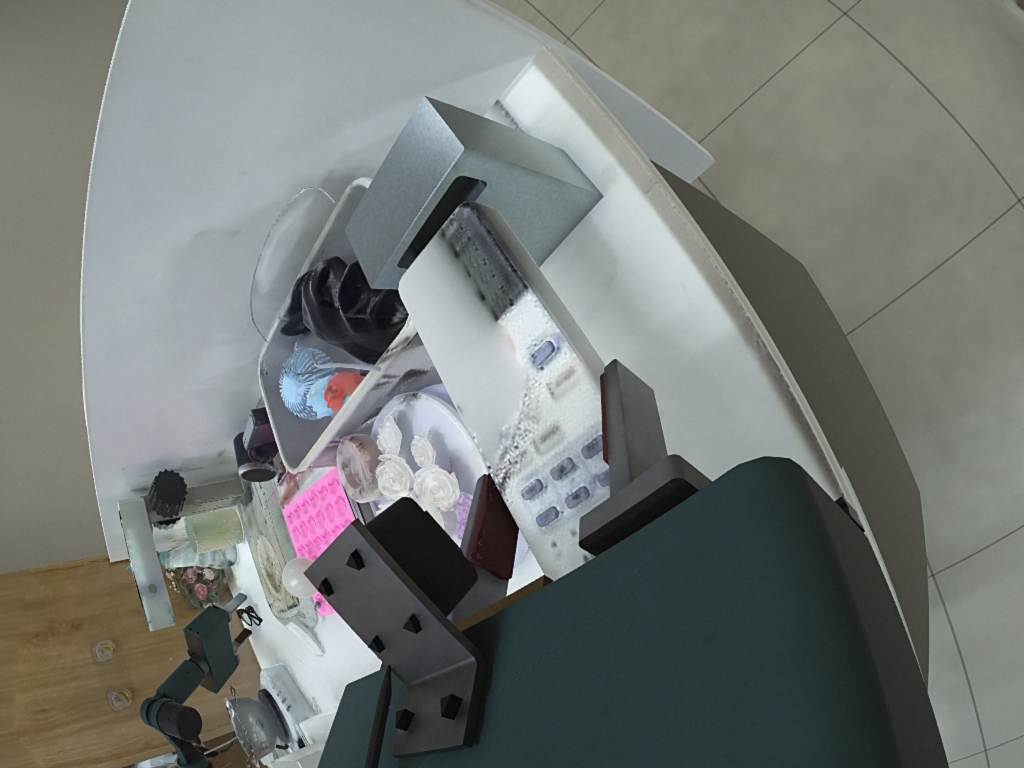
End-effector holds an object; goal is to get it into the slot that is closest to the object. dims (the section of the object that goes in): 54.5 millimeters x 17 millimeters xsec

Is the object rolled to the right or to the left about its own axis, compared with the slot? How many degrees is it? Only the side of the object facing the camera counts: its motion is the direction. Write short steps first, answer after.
Across its leading end, its midline runs from (409, 282) to (475, 202)
Matched to the slot, that would run from (413, 283) to (471, 200)
So it's rolled about 5° to the right
Answer: right, 5 deg

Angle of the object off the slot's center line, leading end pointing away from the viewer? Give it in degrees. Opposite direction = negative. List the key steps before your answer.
If it were straight, the object would be seen about 53° from end-on
It's seen about 53° from end-on
Its back end leans 53 - 53 = 0°
Answer: 0

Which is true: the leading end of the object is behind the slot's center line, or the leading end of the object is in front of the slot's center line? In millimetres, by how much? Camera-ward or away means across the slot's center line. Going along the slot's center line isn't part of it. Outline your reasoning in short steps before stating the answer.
Leading end at (440, 244), slot at (440, 225)
Gap along the axis ≈ 15.7 mm
Pushed straight in, it lands at (426, 219)
Its miss has a component of 12.6 px toward the viewer
Scale that way ≈ 1.41 px/mm
Offset = 12.6 / 1.41 = 8.9 mm
Answer: in front, 8.9 mm

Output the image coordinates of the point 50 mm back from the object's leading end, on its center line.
(496, 337)

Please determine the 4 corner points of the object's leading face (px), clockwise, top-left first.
(461, 197), (488, 206), (423, 284), (395, 280)

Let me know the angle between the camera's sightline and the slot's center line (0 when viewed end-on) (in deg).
52 deg

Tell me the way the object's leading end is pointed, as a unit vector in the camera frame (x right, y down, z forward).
[-0.47, -0.81, 0.33]

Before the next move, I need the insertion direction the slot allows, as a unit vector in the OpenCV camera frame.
[-0.47, -0.82, 0.33]

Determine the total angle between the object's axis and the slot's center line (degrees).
0 deg
